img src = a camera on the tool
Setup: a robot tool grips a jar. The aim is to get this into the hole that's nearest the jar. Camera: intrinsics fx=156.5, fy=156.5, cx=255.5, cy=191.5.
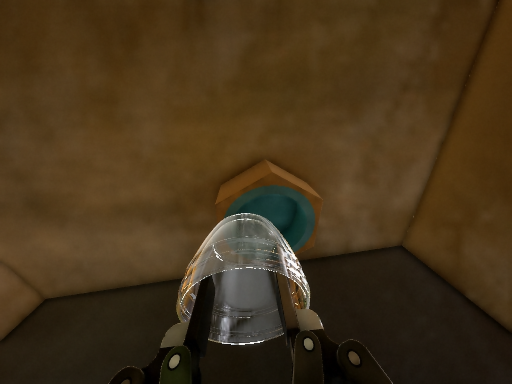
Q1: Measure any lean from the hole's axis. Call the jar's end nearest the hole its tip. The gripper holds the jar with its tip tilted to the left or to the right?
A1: The tip is tilted to the right.
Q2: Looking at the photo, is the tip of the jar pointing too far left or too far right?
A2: It's pointing too far right.
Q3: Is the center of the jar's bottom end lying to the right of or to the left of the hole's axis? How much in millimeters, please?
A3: Left, 26.4 mm
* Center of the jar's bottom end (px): (245, 239)
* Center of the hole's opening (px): (269, 228)
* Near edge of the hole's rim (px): (266, 194)
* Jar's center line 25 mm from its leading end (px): (245, 260)
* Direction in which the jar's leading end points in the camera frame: [-0.05, -0.42, 0.90]
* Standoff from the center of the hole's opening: 12.2 mm
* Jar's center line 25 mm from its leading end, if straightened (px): (246, 260)
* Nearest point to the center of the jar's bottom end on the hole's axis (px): (271, 235)
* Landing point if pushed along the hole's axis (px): (245, 231)
